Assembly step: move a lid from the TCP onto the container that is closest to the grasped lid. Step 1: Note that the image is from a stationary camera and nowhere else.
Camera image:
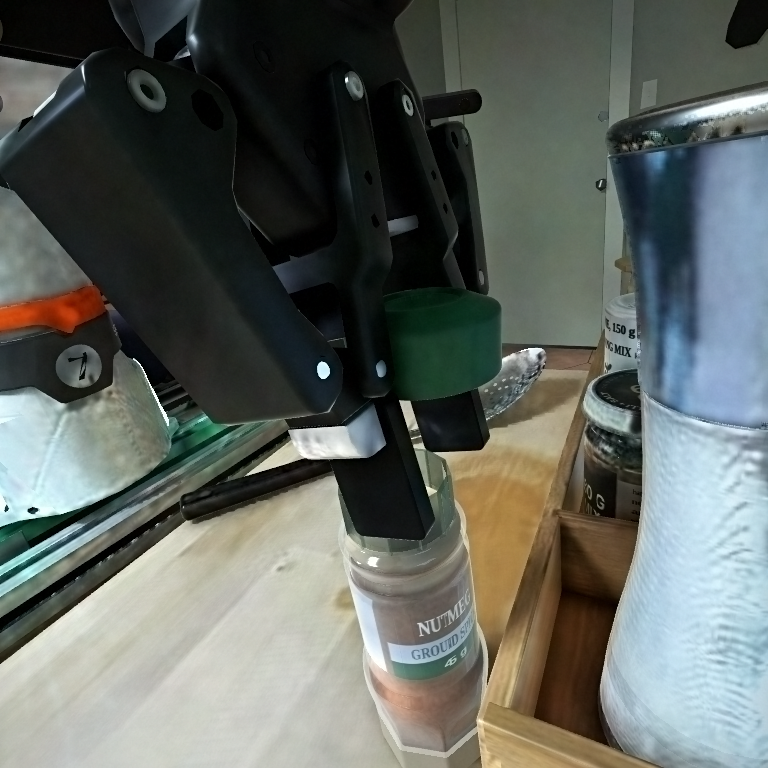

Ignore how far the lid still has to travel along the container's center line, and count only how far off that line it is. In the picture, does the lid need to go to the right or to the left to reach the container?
It needs to go to the left.
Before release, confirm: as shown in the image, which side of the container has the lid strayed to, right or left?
Right
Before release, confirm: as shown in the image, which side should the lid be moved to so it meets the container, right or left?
Left
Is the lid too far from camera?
No
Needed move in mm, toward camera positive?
-3 mm
